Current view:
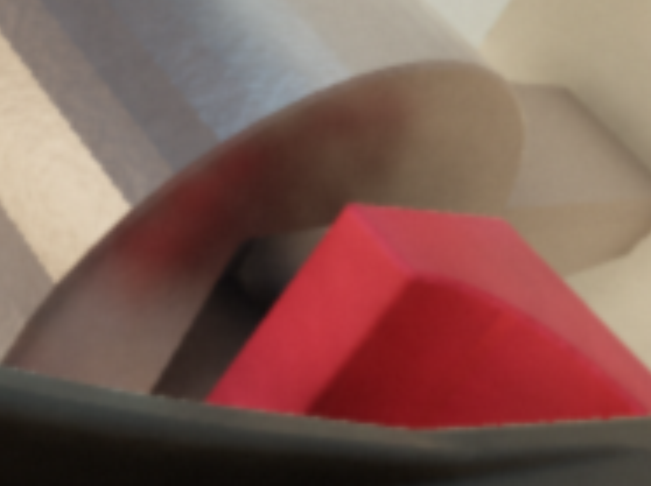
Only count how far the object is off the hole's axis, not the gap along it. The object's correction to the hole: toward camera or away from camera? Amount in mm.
Away from camera, 9 mm.

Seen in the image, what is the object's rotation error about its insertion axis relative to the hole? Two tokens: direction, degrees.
clockwise 9

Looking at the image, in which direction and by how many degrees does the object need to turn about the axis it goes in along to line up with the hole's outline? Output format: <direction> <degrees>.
counterclockwise 9

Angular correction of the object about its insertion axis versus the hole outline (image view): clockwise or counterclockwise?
counterclockwise

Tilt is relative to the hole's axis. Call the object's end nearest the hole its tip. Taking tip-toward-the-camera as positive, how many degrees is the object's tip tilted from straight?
-4 degrees

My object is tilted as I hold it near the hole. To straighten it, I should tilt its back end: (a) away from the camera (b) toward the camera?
a

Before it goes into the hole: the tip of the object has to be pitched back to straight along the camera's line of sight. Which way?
Toward the lens

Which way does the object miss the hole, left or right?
right
